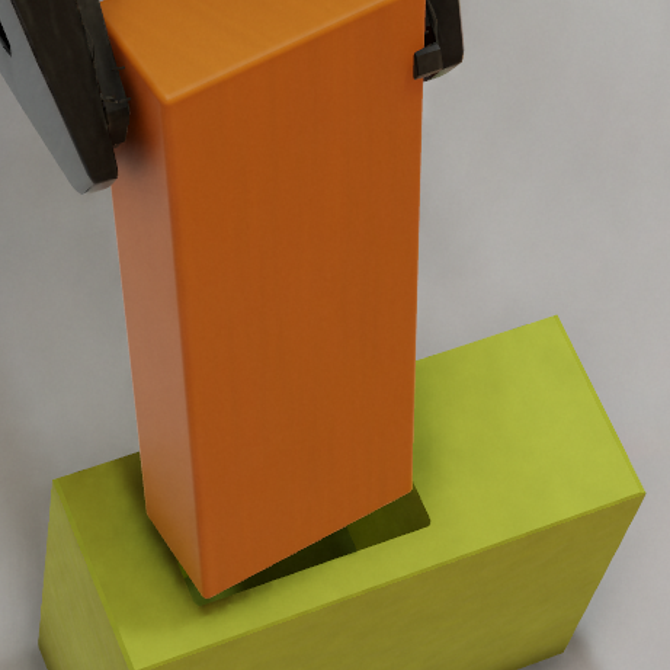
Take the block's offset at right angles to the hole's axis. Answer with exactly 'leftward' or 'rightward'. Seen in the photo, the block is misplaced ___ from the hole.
leftward
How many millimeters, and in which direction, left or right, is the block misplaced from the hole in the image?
1.2 mm, left
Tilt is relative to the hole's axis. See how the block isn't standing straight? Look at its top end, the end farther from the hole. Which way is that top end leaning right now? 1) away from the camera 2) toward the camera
1
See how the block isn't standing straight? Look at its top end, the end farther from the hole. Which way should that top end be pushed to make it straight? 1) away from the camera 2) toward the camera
2
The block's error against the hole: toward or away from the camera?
Toward
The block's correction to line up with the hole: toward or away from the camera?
Away
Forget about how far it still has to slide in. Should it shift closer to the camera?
No
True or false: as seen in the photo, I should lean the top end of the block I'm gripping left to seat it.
False
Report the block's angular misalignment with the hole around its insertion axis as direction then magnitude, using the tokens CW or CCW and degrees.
CCW 8.1
